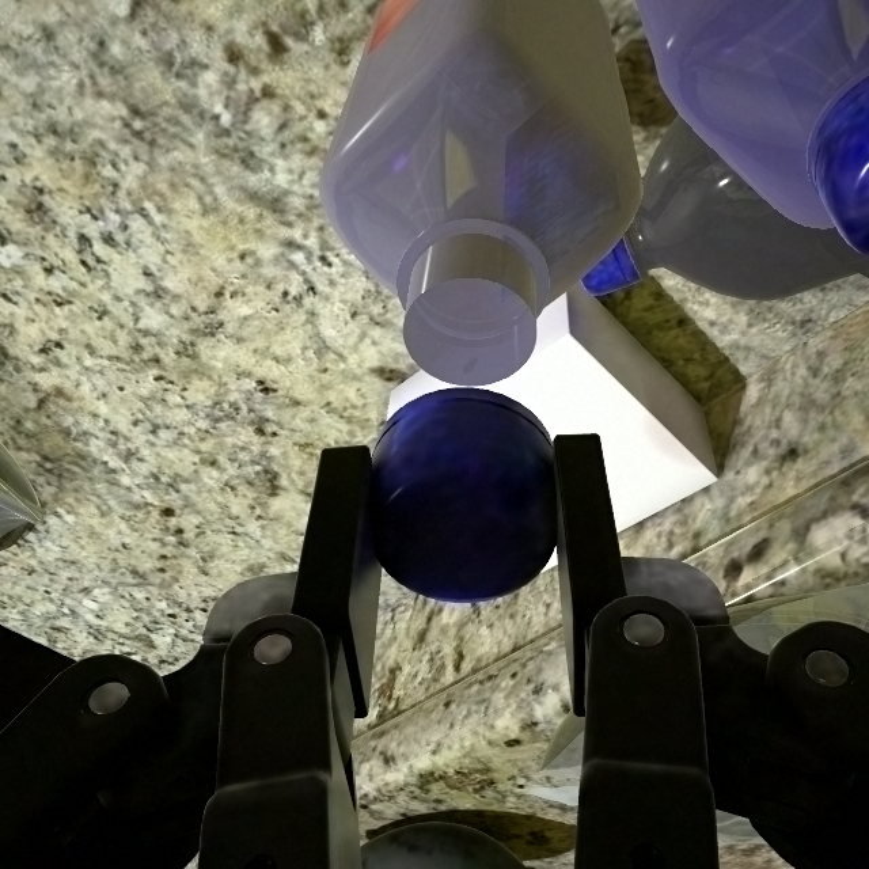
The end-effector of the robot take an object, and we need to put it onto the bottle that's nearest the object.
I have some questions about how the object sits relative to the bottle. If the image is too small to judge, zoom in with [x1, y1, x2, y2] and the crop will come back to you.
[240, 170, 680, 610]
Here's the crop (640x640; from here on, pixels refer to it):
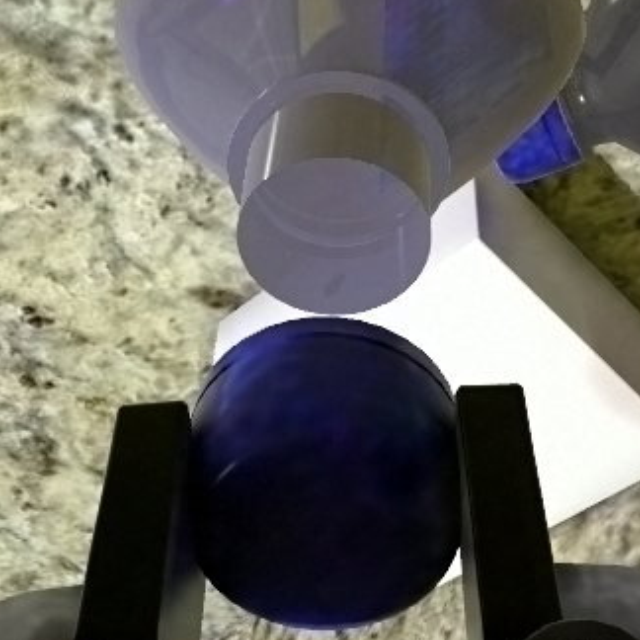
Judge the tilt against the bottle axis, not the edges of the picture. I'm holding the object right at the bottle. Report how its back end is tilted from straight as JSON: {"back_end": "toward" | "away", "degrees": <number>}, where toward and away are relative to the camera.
{"back_end": "toward", "degrees": 9}
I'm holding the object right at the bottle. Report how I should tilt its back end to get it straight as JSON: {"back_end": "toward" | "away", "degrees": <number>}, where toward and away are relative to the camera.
{"back_end": "away", "degrees": 9}
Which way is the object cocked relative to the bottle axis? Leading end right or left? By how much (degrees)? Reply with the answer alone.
1 deg left
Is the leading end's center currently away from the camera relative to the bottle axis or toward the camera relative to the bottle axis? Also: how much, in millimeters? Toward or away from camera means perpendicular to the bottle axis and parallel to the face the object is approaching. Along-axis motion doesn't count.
1 mm away
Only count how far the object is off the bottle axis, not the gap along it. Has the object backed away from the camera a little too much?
Yes
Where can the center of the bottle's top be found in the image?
(333, 240)
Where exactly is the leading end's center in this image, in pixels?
(325, 429)
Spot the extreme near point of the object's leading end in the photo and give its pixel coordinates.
(330, 315)
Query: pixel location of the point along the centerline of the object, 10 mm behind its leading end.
(324, 483)
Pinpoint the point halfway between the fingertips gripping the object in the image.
(323, 460)
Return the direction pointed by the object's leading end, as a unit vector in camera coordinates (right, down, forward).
[0.04, -0.56, 0.83]
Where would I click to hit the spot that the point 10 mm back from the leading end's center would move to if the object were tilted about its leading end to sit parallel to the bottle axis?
(322, 493)
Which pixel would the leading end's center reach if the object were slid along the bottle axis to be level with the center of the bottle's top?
(334, 245)
